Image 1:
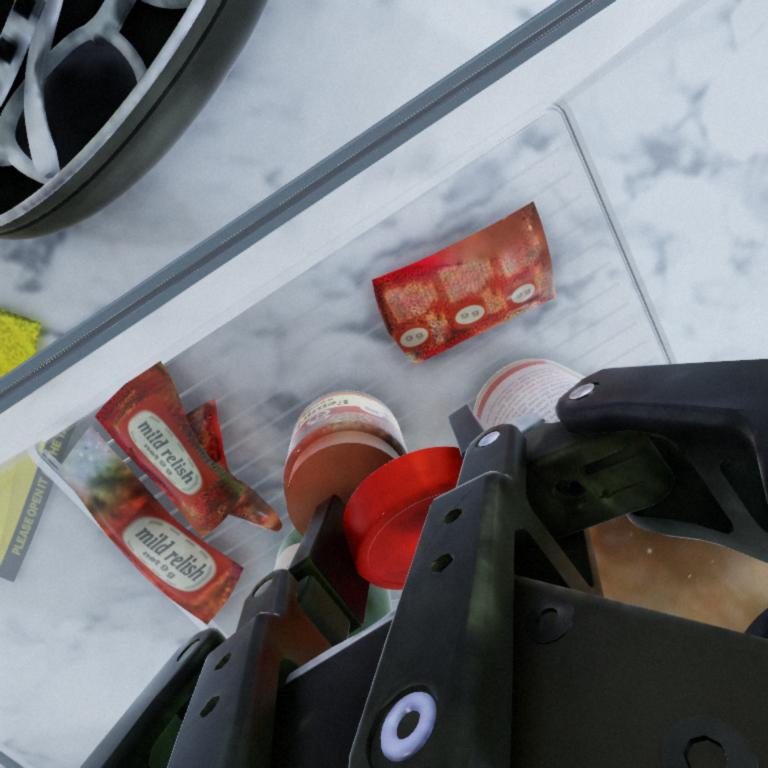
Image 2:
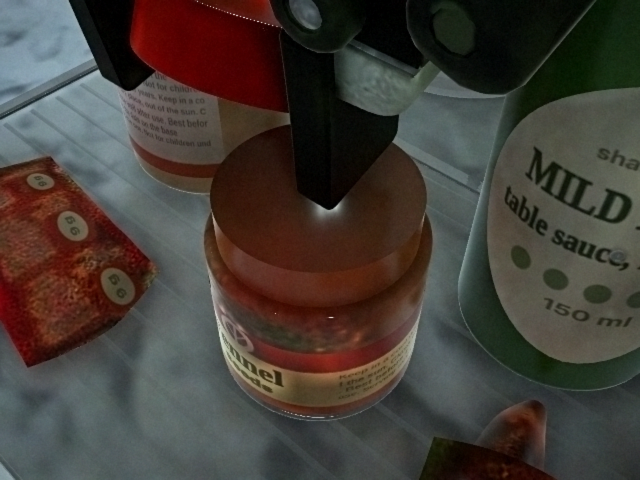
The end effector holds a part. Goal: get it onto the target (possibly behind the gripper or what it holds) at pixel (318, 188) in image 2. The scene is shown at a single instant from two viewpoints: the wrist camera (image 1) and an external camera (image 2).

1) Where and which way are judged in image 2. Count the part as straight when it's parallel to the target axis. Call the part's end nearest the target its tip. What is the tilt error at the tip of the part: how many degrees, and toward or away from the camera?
17° toward the camera

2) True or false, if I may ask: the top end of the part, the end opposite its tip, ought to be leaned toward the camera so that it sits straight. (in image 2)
True

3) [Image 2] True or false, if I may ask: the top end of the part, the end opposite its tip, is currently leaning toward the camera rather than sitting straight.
False

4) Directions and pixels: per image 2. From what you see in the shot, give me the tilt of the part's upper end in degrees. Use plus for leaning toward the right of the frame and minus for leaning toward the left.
15°

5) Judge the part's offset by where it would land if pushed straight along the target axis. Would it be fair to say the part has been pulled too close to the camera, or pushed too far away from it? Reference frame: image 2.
pushed

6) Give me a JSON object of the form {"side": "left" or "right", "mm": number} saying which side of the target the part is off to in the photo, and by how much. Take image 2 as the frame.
{"side": "left", "mm": 10.7}

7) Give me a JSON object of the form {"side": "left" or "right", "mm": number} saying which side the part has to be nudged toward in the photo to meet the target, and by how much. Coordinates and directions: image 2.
{"side": "right", "mm": 10.7}

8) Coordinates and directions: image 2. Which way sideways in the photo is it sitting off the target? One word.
left
